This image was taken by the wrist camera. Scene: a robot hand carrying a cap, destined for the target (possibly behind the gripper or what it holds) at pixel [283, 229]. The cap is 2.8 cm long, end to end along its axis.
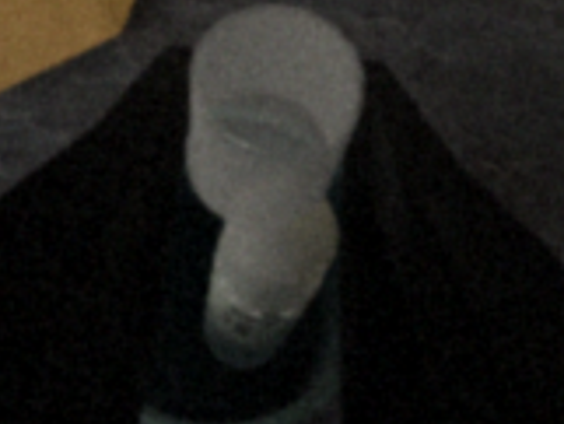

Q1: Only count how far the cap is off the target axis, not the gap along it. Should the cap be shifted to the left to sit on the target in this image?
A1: No
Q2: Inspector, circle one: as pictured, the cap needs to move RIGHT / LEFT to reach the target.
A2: Right
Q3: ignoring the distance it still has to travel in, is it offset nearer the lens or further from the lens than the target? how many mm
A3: further from the lens, 2 mm
